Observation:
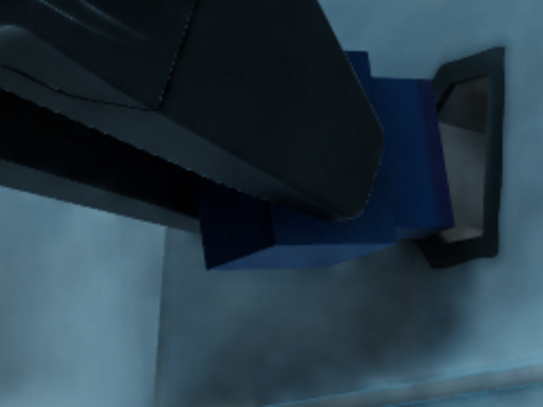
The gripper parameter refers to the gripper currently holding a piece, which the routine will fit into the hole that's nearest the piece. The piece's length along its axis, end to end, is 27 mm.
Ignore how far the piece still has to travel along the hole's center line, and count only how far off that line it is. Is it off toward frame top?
No
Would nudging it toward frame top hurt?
No
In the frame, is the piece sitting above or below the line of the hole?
Below
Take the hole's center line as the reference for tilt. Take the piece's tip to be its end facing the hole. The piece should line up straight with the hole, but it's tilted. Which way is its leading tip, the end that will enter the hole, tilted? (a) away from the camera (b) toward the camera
a
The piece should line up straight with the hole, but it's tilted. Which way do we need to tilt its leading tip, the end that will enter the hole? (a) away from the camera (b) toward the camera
b
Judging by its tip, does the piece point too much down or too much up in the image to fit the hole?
up
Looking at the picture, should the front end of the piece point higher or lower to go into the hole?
lower
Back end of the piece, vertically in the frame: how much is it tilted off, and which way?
10°, down
